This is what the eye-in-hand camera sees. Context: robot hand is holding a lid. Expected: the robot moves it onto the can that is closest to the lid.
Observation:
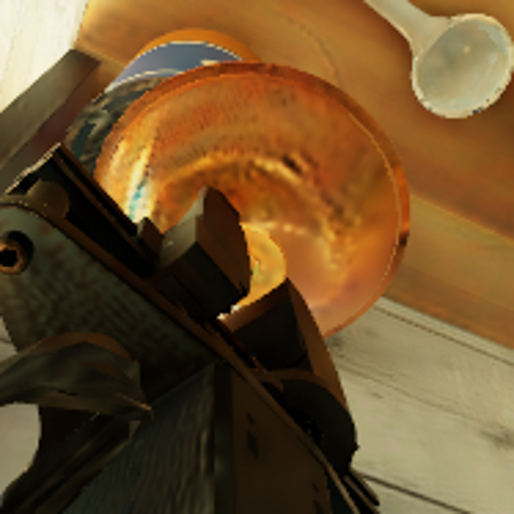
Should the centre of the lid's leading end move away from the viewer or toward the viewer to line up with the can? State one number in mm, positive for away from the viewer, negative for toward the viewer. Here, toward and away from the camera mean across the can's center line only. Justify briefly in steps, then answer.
Leading end at (248, 223), can at (168, 192)
Gap along the axis ≈ 25.6 mm
Pushed straight on, it lands at (253, 186)
Its miss has a component of 29.0 px toward the viewer
Scale that way ≈ 3.11 px/mm
Offset = 29.0 / 3.11 = 9.3 mm
=> 9.3
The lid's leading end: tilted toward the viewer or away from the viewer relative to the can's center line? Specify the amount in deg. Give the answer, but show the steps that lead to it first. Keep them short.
Leading end at (248, 223)
10 mm back along its center line: (245, 241)
If it were straight, that would be at (246, 240)
The difference has a component of 0.8 px away from the viewer
At about 3.54 px/mm, that's 0.8 / 3.54 = 0.2 mm
Its back end leans asin(0.2 / 10) = 1° that way, so its leading end points toward the viewer
=> 1° toward
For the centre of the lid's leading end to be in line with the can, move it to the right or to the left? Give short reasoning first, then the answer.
Leading end at (248, 223), can at (168, 192)
Gap along the axis ≈ 25.6 mm
Pushed straight on, it lands at (253, 186)
Its miss has a component of 80.7 px to the right
Scale that way ≈ 3.37 px/mm
Offset = 80.7 / 3.37 = 23.9 mm
=> left
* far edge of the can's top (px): (146, 285)
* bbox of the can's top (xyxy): [57, 79, 279, 288]
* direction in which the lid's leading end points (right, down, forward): [0.08, -0.54, 0.84]
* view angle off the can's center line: 25°
